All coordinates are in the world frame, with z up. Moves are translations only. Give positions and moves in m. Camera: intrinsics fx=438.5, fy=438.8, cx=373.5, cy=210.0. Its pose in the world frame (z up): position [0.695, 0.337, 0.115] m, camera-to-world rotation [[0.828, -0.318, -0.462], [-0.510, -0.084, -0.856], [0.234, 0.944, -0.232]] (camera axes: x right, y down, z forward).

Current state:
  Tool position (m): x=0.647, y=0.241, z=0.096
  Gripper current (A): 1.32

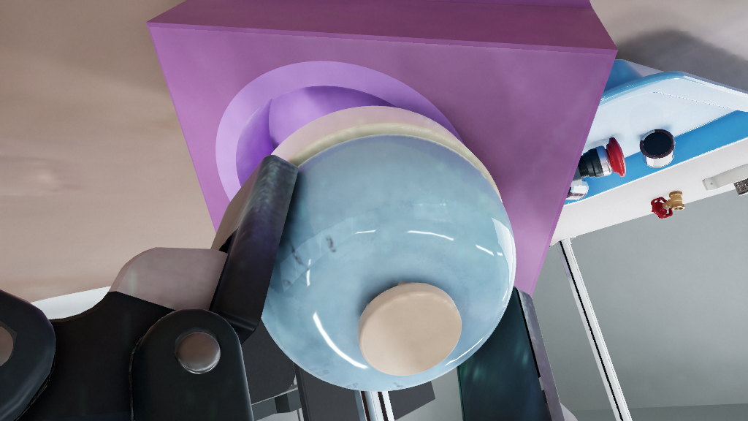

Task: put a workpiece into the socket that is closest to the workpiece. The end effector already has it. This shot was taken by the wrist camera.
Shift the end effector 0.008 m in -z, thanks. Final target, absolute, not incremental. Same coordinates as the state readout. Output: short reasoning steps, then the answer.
Now at x=0.647, y=0.241, z=0.096
Move by x=0.000, y=0.000, z=-0.008
x: 0.647 + 0.000 = 0.647
y: 0.241 + 0.000 = 0.241
z: 0.096 - 0.008 = 0.088
Final answer: x=0.647, y=0.241, z=0.088
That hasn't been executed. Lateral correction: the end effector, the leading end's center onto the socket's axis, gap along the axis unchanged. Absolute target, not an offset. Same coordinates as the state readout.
x=0.636, y=0.245, z=0.092
